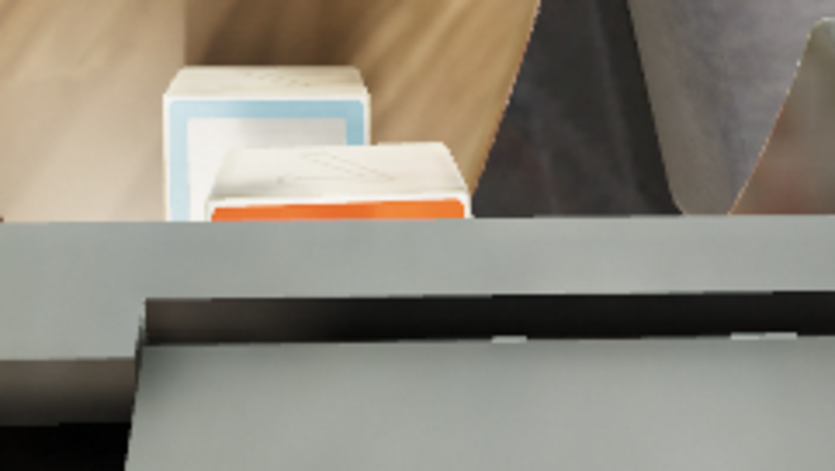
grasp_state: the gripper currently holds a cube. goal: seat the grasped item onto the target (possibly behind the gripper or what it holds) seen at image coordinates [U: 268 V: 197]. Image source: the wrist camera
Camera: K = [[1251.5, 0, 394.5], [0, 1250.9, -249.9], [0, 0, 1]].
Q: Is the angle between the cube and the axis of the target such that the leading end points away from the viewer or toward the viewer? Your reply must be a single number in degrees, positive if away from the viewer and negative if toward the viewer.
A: 0.4

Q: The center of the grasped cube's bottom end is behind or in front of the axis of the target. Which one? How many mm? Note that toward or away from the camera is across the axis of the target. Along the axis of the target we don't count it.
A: 3.9 mm behind

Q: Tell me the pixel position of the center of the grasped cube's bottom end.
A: (338, 260)

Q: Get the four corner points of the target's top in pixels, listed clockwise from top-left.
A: (167, 100), (368, 96), (369, 293), (167, 299)

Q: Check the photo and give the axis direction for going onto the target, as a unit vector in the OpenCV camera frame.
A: [-0.06, 0.07, 1.00]

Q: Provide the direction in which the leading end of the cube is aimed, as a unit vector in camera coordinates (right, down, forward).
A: [-0.05, 0.08, 1.00]

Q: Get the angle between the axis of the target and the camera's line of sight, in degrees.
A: 15.5

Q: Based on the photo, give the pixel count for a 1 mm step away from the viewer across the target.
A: 7.2

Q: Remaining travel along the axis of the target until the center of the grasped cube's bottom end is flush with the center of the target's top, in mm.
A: 14.3 mm

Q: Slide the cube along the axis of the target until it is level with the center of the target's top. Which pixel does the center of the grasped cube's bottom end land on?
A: (337, 227)
